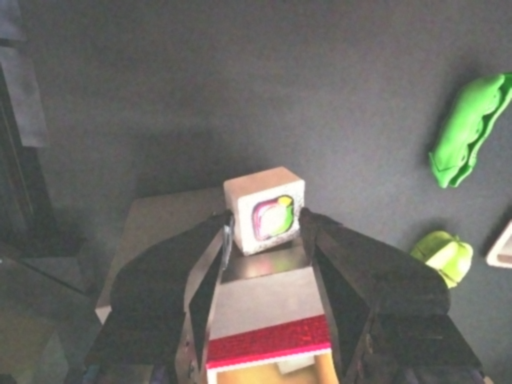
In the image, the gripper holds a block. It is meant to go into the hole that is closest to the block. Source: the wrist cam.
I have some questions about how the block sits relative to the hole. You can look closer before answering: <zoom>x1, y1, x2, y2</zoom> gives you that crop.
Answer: <zoom>210, 140, 350, 280</zoom>
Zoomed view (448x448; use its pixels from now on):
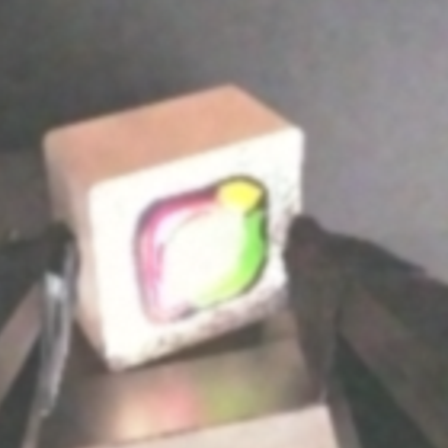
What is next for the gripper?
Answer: Turn the block 14° clockwise, as seen from its rear end. Then push it straight in.
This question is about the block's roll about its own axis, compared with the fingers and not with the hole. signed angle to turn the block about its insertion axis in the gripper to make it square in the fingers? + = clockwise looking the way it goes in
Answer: +26°
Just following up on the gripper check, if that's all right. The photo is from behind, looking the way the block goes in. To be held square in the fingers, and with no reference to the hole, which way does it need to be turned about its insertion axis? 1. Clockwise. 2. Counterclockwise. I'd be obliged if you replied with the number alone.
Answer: 1
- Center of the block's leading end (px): [179, 307]
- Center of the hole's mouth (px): [178, 316]
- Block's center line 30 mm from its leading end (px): [173, 163]
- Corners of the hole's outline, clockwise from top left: [64, 296], [261, 262], [303, 338], [82, 380]
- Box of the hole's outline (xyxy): [64, 262, 303, 380]
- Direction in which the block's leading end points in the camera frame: [0.05, 0.87, 0.49]
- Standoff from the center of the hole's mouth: 2 mm
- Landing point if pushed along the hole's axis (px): [179, 315]
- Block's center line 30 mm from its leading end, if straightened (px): [172, 164]
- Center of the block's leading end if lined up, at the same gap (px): [178, 309]
